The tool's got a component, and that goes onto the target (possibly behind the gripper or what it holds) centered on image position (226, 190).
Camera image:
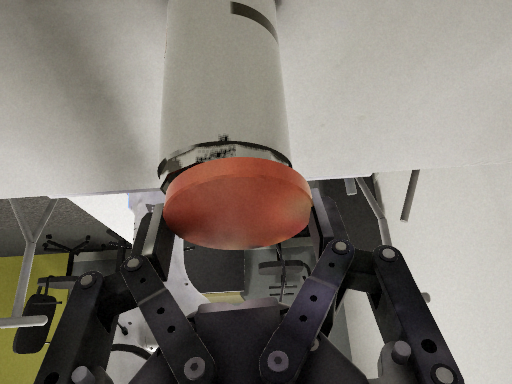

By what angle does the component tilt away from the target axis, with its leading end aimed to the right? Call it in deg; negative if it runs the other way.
0
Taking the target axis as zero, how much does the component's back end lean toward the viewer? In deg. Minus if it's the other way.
10
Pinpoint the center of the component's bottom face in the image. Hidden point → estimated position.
(239, 202)
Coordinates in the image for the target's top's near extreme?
(224, 159)
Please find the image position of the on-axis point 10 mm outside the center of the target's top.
(227, 208)
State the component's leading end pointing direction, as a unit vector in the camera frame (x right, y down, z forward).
[-0.06, -0.83, 0.55]
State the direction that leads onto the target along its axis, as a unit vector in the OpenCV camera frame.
[-0.06, -0.92, 0.39]
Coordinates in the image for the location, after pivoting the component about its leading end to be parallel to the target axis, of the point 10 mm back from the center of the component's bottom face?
(239, 220)
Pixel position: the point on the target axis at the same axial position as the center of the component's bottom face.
(227, 203)
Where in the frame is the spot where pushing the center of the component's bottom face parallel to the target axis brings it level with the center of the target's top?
(238, 189)
